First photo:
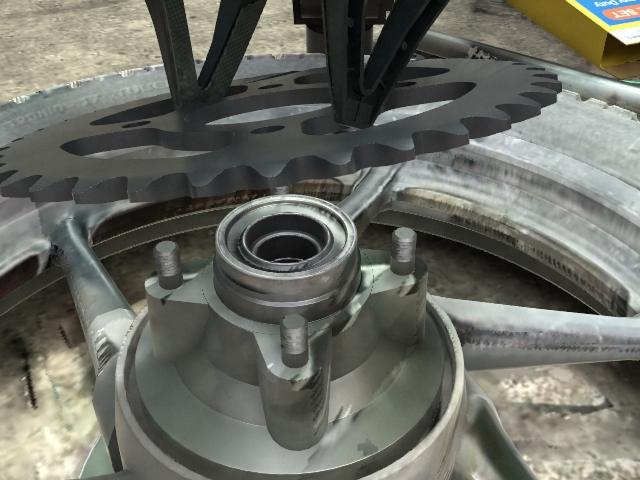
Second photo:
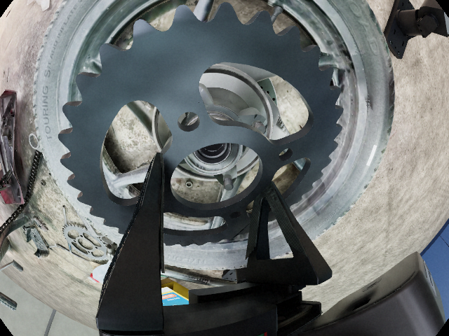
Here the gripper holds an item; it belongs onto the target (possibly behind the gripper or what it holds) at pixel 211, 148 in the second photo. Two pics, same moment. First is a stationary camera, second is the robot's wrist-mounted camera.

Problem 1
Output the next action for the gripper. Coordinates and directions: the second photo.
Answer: Tilt the item's rear end 12 degrees left and 15 degrees toward the camera, pivoting on its leading end. Move the item 3.3 mm left. Then push it straight on.
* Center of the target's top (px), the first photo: (286, 233)
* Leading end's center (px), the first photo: (272, 121)
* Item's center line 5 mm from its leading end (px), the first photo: (269, 107)
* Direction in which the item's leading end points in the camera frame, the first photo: [0.14, 0.94, 0.32]
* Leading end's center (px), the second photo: (216, 175)
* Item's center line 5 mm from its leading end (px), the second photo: (218, 180)
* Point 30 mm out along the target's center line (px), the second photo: (211, 163)
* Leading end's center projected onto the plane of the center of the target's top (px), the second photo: (215, 147)
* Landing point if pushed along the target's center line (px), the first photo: (277, 233)
